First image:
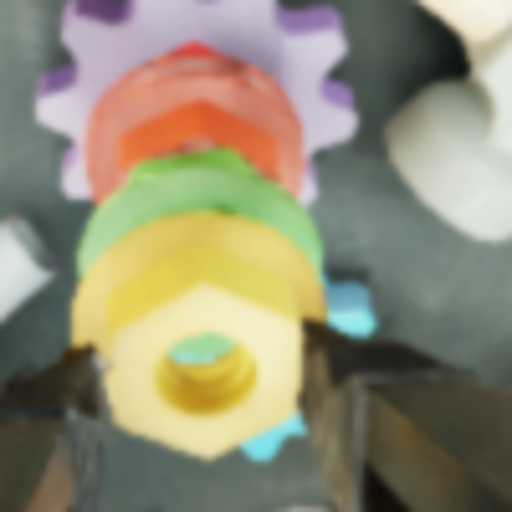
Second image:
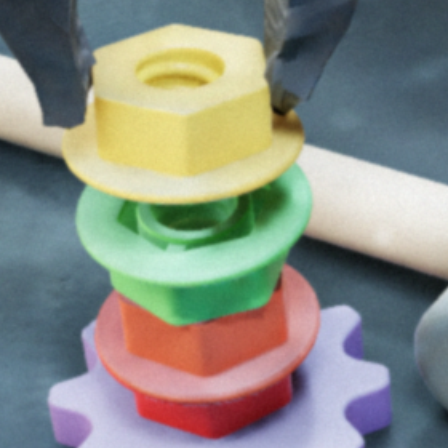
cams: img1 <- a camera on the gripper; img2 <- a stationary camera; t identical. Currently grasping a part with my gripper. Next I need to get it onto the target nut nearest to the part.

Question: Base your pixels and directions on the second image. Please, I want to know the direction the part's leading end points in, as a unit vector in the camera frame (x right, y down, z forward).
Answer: [0.03, 0.86, 0.51]

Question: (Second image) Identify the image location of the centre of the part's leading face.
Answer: (183, 144)

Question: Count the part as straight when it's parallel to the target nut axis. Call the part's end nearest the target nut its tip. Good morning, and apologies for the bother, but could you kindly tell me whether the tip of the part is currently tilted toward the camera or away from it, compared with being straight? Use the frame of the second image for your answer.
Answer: Toward

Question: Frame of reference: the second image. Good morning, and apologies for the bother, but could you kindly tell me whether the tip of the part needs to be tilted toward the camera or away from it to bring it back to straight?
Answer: Away

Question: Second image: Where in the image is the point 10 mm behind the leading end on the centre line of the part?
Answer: (180, 82)

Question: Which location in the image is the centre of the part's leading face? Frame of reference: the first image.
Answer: (198, 322)

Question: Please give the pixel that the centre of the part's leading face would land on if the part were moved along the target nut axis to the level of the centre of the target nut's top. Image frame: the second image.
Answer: (191, 203)

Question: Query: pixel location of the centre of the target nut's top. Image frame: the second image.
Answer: (193, 201)

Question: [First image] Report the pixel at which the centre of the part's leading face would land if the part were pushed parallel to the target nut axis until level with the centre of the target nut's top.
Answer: (197, 273)

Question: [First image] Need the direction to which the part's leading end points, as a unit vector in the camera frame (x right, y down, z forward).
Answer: [-0.01, -0.53, 0.85]

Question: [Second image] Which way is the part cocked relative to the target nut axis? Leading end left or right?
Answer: Left

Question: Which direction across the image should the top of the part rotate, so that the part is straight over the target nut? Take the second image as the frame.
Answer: Left

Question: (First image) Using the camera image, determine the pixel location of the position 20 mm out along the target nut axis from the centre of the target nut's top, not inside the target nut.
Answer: (202, 367)

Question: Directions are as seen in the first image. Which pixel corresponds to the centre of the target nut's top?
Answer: (199, 271)
